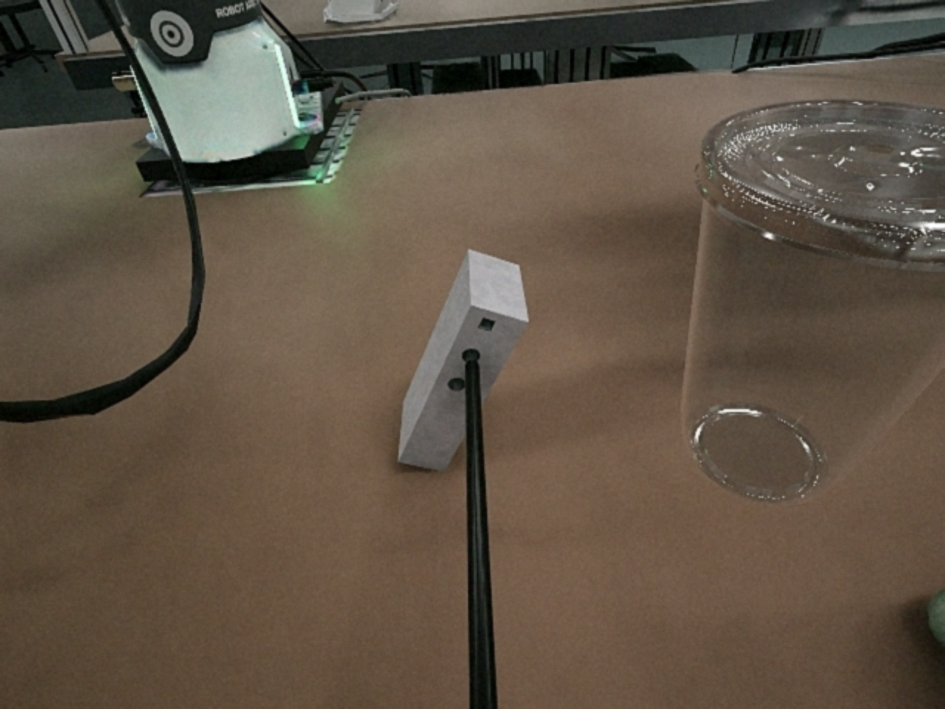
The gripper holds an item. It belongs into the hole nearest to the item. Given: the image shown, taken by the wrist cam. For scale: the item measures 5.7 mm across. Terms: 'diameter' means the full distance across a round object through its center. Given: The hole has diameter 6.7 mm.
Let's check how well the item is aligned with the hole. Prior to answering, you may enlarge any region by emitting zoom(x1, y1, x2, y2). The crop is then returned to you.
zoom(370, 300, 520, 450)
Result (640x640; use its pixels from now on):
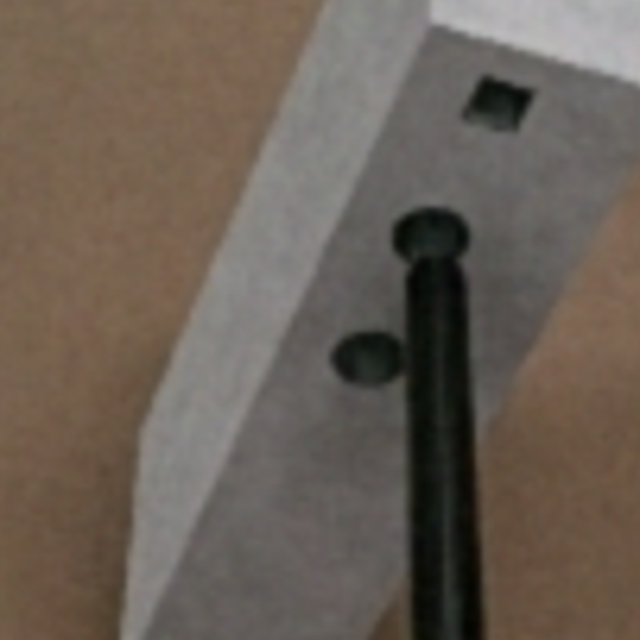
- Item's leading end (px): (435, 280)
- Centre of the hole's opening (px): (431, 238)
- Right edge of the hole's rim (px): (468, 236)
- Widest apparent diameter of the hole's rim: 74 px
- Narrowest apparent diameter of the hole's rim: 55 px
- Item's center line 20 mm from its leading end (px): (439, 408)
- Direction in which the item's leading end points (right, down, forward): [-0.02, -0.53, 0.85]
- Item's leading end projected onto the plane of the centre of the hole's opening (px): (434, 266)

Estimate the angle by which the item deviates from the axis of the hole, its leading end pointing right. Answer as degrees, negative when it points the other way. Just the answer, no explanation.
0

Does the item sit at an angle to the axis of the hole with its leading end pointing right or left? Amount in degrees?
0 deg

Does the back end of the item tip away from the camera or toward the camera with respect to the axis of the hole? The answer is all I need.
Toward

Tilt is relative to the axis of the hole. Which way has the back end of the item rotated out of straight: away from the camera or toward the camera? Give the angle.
Toward the camera, 8°

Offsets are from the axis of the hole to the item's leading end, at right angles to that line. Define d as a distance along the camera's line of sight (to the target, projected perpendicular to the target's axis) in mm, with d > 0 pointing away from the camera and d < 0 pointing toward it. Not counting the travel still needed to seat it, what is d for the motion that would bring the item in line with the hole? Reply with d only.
-3.5

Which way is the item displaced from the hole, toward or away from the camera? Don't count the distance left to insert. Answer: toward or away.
away
